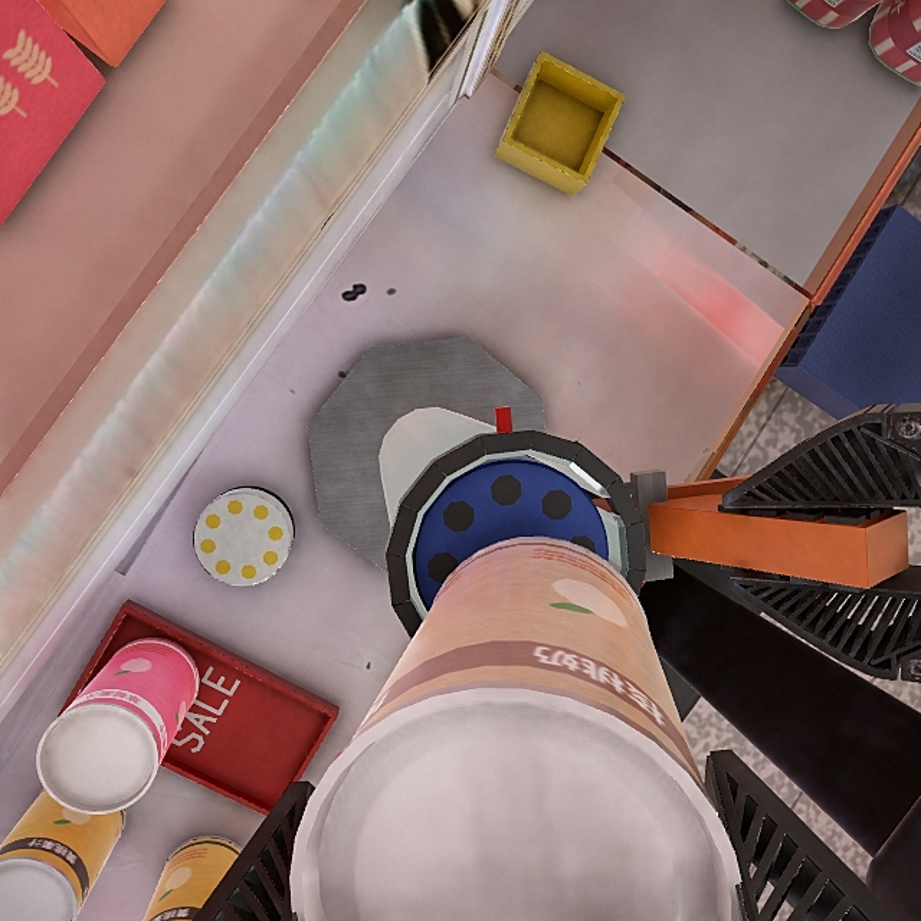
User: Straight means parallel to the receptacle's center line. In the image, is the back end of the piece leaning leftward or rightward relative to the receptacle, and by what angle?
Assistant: Leftward, 14.9°
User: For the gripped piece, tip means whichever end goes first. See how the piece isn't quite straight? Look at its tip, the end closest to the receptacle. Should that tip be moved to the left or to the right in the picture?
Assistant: Left
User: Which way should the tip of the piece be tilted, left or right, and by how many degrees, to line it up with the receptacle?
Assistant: Left, 14.9 degrees
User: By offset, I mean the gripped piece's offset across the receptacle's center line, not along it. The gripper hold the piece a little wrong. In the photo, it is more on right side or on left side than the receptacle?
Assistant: Right side
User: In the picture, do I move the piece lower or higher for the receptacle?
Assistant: Move it higher in the picture.
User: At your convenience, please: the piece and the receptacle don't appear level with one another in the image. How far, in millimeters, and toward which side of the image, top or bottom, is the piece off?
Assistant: Toward the bottom, 18.5 mm
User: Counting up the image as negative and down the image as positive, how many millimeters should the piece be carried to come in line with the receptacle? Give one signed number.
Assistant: -18.5 mm
